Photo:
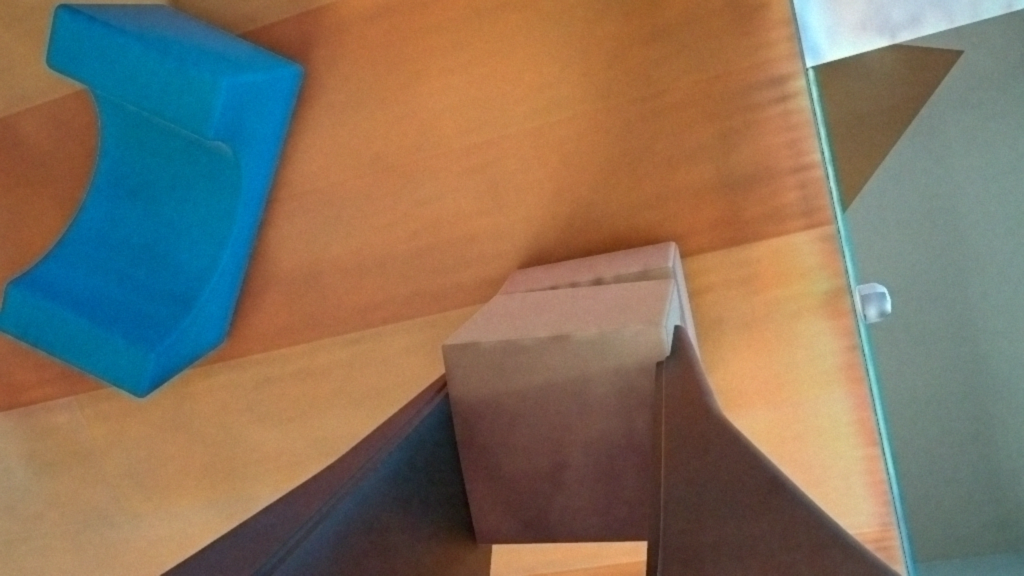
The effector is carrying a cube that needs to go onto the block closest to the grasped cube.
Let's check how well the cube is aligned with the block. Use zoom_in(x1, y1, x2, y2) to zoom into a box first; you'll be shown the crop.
zoom_in(390, 166, 800, 576)
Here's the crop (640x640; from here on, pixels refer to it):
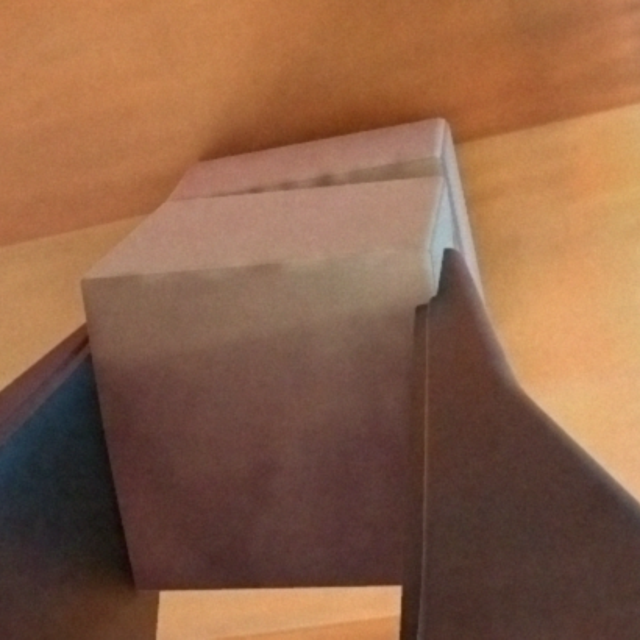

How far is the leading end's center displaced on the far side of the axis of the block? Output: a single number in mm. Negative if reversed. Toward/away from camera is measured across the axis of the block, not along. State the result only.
0.3

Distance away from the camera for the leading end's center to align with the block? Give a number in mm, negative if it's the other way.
-0.3

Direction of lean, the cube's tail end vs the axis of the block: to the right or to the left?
left

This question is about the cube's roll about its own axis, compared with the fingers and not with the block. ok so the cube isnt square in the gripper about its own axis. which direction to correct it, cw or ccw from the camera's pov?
ccw

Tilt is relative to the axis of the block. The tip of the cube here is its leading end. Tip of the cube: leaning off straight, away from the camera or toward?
Away

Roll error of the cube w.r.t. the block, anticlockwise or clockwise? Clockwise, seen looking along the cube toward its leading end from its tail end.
clockwise

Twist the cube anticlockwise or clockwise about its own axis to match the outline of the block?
anticlockwise

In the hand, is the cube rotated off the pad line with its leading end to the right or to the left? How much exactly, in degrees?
0°
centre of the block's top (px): (326, 307)
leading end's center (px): (317, 324)
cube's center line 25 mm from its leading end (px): (279, 411)
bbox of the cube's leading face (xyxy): [161, 174, 475, 461]
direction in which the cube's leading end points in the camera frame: [0.22, -0.21, 0.95]
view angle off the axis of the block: 24°
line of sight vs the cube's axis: 19°
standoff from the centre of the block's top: 4.1 mm
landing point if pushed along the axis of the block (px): (321, 308)
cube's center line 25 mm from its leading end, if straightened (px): (283, 438)
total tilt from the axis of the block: 6°
